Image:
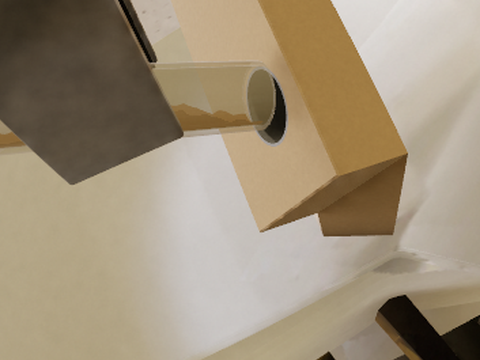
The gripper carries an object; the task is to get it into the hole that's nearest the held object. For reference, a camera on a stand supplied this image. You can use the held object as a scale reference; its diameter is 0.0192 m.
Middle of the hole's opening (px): (265, 106)
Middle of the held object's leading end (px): (258, 95)
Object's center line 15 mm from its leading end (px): (207, 98)
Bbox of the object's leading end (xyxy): [242, 60, 276, 130]
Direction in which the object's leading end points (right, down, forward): [0.85, -0.09, 0.53]
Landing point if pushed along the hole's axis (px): (278, 91)

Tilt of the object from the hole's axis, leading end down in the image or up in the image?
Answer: Down

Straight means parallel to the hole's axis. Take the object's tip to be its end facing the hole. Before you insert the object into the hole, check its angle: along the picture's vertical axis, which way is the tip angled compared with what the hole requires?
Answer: Down

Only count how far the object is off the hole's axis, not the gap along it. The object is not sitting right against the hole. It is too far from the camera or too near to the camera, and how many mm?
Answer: Too near to the camera, by 8.9 mm.

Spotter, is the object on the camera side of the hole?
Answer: Yes
